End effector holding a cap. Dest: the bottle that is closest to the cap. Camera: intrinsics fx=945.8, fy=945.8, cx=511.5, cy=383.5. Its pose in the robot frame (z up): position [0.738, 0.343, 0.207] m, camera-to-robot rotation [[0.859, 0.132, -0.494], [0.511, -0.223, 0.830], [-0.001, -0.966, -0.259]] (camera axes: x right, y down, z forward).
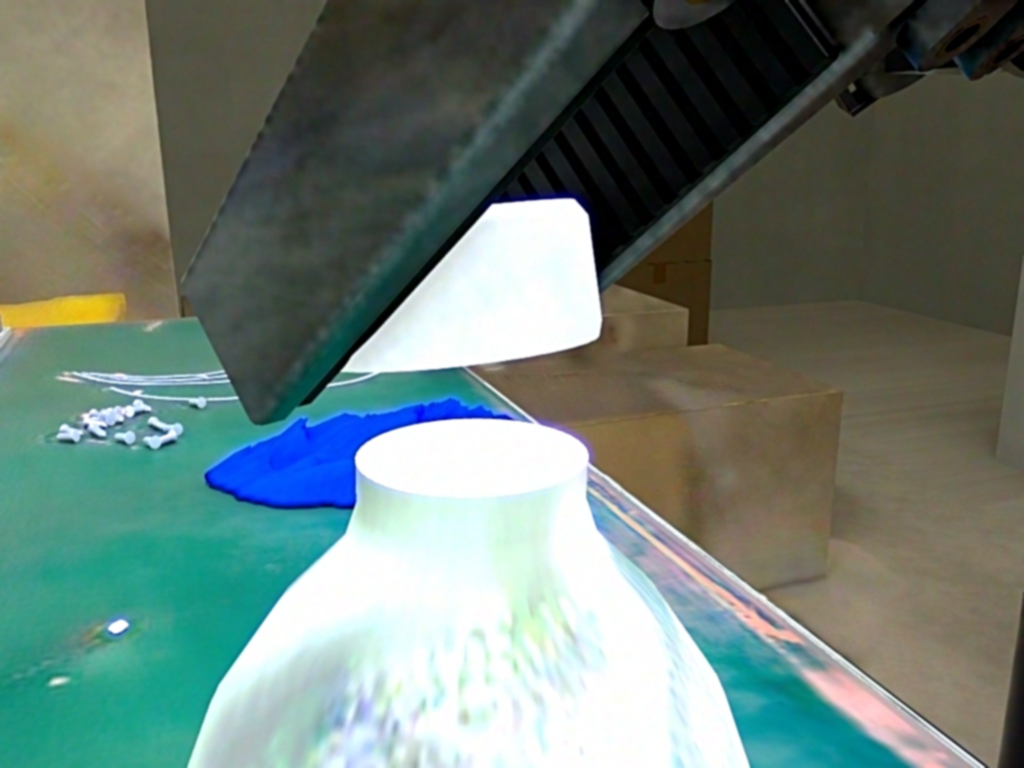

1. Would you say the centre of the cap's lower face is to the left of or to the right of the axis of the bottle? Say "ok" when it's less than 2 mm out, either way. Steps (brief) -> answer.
Lower end at [462, 348], bottle at [472, 453]
Gap along the axis ≈ 13.7 mm
Pushed straight on, it lands at [463, 450]
Its miss has a component of 8.7 px to the left
Scale that way ≈ 7.66 px/mm
Offset = 8.7 / 7.66 = 1.1 mm
Answer: ok
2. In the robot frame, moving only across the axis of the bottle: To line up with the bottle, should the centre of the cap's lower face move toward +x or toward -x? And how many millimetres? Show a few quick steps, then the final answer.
Move to the right ≈ 1.1 mm, along [0.83, 0.55, 0.00]
Move away from the viewer ≈ -1.3 mm, along [-0.55, 0.83, 0.00]
x: 1.1 × 0.83 + -1.3 × -0.55 = 1.6 mm
Answer: +x, 1.6 mm
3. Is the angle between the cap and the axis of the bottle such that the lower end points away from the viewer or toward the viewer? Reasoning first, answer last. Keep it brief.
If it were straight, the cap would be seen about 77° from end-on
It's seen about 84° from end-on
Its tail end leans 84 - 77 = 7° away from the viewer, so its lower end points toward the viewer
Answer: toward
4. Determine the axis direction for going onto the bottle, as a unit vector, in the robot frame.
[0.00, 0.00, -1.00]
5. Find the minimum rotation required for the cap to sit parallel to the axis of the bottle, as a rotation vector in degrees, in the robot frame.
[2, 8, 0]
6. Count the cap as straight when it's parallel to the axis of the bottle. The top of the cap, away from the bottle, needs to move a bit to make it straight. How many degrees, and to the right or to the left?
6° to the right
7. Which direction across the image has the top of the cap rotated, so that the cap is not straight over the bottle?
Left
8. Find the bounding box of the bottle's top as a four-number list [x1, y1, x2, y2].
[355, 419, 587, 496]
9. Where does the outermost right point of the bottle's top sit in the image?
[588, 451]
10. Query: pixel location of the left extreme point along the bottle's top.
[355, 455]
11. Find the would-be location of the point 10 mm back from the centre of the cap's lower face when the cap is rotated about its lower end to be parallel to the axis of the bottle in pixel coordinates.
[460, 270]
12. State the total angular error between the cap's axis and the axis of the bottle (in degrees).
9°
